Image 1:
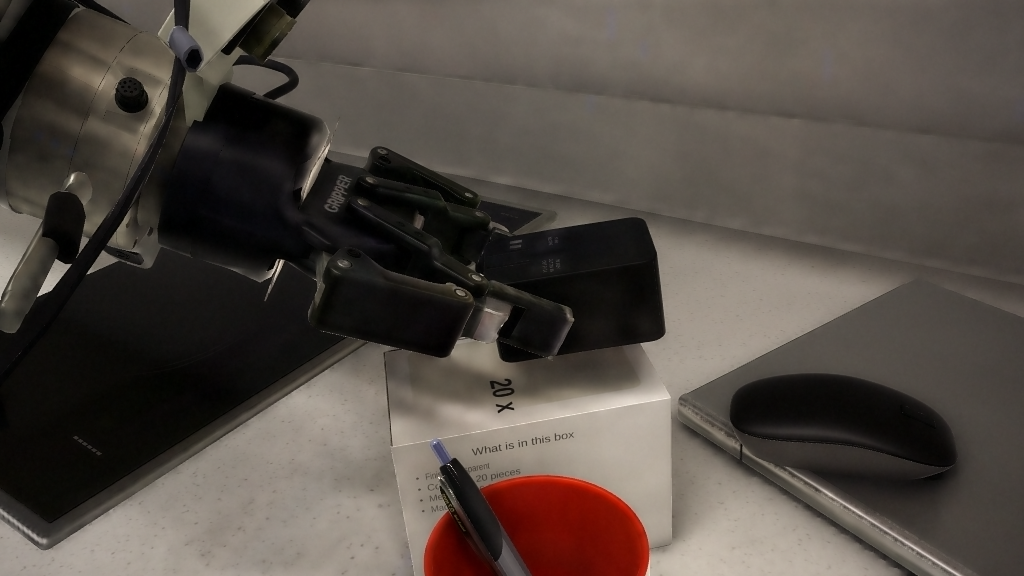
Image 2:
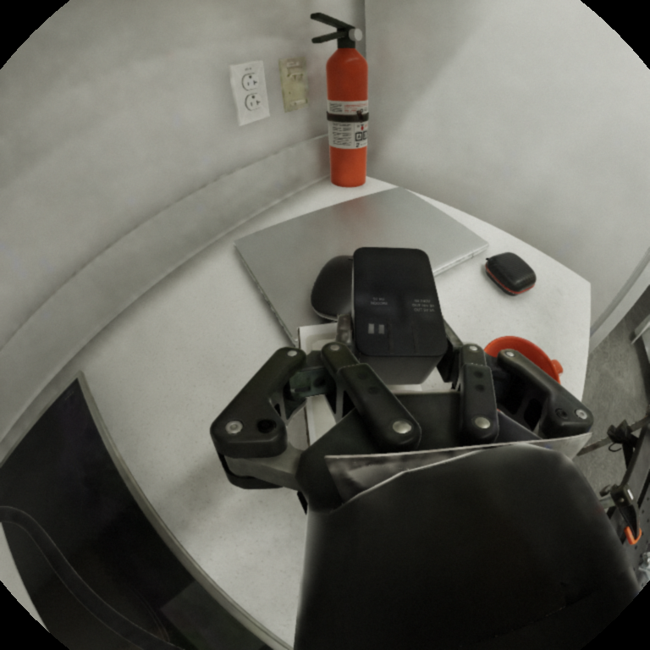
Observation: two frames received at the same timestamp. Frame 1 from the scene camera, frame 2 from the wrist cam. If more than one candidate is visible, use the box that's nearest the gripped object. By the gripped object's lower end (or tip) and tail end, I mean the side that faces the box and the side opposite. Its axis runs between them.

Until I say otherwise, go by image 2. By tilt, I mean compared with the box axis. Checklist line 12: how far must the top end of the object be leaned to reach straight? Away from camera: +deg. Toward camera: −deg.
5°
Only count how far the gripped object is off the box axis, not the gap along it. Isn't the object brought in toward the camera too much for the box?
No
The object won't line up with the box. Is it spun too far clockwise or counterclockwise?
It's spun 10° too far clockwise.
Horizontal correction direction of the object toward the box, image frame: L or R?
L
